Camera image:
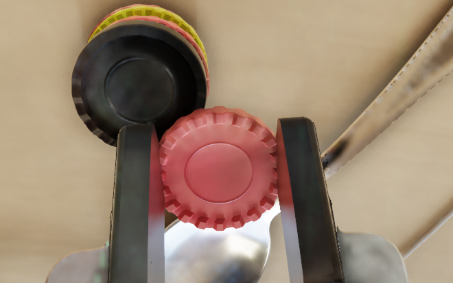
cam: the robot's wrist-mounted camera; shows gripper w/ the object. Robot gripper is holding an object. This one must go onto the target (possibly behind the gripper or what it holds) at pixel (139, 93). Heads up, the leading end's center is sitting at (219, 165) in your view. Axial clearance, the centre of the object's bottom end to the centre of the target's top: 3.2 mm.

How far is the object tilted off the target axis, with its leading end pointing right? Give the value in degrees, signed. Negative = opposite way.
1
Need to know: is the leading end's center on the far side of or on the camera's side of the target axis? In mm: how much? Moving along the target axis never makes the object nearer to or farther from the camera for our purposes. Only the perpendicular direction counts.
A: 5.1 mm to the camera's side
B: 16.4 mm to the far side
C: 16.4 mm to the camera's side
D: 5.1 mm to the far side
B
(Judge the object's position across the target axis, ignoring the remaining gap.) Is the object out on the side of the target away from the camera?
Yes
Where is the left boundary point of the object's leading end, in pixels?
(154, 161)
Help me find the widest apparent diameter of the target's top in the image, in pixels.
140
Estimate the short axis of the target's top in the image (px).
129
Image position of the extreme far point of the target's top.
(138, 154)
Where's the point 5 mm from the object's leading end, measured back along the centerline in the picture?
(219, 175)
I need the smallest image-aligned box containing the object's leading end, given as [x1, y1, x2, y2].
[154, 105, 283, 220]
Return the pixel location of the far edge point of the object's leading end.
(213, 220)
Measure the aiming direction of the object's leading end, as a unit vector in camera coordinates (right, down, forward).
[-0.05, -0.41, 0.91]
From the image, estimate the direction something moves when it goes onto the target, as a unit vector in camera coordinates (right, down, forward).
[-0.08, -0.41, 0.91]
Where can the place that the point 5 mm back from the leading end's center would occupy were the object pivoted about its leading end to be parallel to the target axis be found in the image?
(220, 175)
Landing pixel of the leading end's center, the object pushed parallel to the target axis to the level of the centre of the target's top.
(218, 160)
